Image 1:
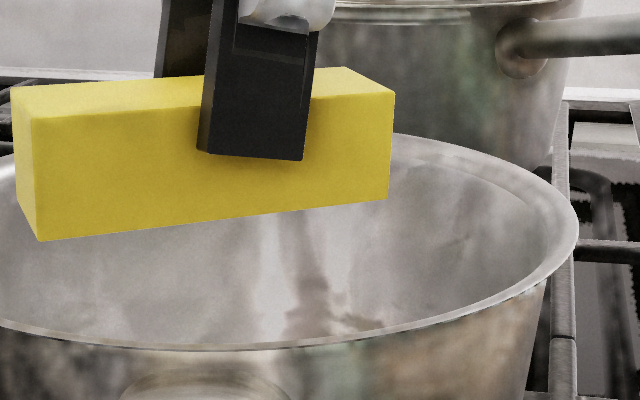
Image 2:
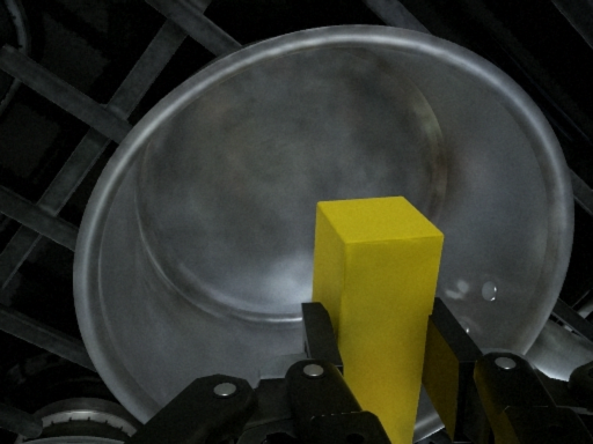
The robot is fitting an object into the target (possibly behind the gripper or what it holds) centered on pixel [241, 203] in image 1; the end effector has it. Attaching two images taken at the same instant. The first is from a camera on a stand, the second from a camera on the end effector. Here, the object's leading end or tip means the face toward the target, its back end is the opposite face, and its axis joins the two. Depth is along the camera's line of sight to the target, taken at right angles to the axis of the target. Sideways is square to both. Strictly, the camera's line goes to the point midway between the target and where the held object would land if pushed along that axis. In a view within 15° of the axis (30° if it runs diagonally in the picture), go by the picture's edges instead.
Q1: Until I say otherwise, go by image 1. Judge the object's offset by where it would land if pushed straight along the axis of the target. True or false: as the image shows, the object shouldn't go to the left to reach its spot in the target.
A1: True
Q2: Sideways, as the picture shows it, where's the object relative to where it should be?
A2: Too far left
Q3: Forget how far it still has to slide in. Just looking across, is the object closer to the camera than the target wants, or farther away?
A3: closer
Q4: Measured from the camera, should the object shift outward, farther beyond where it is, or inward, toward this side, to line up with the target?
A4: Outward
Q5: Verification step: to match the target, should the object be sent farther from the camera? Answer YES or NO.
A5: YES
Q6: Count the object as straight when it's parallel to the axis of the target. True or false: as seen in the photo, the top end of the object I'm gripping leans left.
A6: False
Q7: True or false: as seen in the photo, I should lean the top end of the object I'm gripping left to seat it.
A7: True
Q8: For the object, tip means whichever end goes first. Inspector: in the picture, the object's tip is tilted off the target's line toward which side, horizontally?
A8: Left
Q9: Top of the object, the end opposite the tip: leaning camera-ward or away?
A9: Camera-ward
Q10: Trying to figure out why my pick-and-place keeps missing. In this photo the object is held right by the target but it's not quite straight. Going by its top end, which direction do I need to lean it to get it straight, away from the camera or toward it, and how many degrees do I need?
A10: Away from the camera, 3°
